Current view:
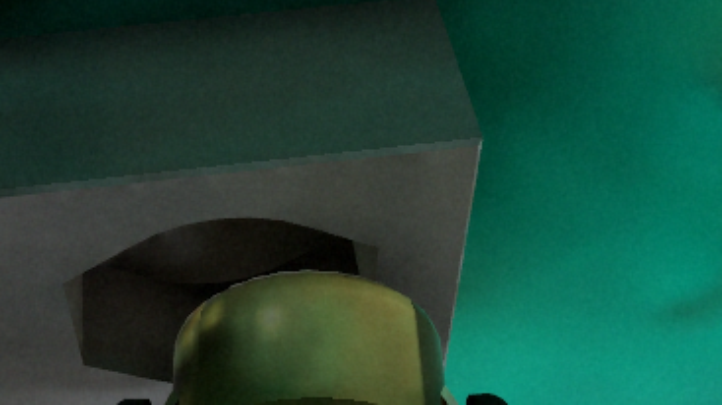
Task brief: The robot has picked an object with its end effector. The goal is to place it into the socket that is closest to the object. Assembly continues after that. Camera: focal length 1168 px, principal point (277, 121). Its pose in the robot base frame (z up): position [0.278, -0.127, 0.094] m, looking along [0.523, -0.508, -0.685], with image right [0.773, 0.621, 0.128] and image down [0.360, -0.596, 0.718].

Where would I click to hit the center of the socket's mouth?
(225, 308)
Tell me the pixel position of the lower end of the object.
(306, 332)
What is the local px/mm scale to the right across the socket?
10.0
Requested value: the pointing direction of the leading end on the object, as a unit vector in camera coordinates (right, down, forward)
[-0.01, -0.74, 0.67]
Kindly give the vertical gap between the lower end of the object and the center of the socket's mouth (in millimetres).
2.1 mm
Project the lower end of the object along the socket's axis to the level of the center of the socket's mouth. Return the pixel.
(303, 315)
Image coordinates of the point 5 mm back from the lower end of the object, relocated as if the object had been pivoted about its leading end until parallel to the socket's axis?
(313, 375)
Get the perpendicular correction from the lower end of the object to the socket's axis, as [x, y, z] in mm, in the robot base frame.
[-7.8, -2.8, 0.0]
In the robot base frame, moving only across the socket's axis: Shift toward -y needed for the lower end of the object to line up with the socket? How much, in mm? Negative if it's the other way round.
2.8
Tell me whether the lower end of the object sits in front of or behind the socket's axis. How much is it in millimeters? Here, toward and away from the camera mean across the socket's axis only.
behind, 3.3 mm
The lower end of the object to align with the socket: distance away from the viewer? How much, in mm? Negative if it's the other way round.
-3.3
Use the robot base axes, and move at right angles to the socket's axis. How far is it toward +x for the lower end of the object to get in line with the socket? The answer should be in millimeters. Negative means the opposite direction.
-7.8
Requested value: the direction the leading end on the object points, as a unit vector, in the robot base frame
[0.07, 0.10, -0.99]
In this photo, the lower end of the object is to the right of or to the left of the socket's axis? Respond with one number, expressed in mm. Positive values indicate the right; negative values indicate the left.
7.6
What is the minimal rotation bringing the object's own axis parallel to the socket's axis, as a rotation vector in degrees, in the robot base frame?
[-6, 4, 0]
